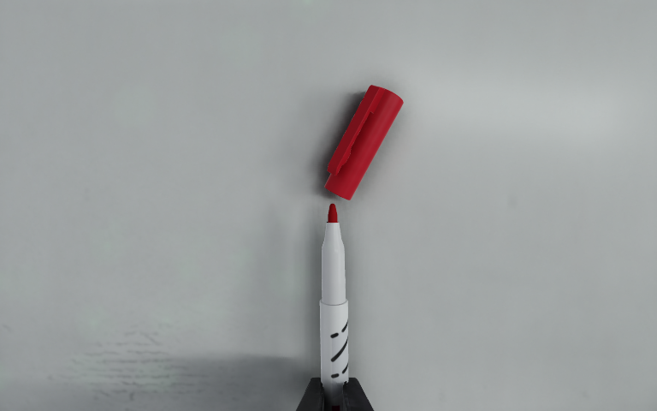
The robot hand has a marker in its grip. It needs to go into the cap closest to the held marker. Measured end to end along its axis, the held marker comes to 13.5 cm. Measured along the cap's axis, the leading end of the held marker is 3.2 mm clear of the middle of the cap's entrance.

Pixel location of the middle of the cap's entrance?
(337, 193)
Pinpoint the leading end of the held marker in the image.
(332, 203)
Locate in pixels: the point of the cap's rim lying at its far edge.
(337, 193)
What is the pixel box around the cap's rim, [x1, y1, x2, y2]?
[325, 187, 348, 199]
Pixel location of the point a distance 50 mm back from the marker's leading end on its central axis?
(334, 339)
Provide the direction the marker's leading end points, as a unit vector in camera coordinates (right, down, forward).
[-0.01, -0.99, -0.10]
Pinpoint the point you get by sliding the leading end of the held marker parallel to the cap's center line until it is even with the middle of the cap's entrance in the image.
(336, 195)
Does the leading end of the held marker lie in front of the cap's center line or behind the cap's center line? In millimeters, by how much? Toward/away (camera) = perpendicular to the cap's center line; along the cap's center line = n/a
Hard to tell from this view: somewhere between 13.0 mm in front and 8.0 mm behind. A closer look or another angle would help.
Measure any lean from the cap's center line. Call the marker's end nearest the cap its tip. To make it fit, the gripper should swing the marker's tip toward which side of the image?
Right
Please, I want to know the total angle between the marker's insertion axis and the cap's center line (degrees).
28°
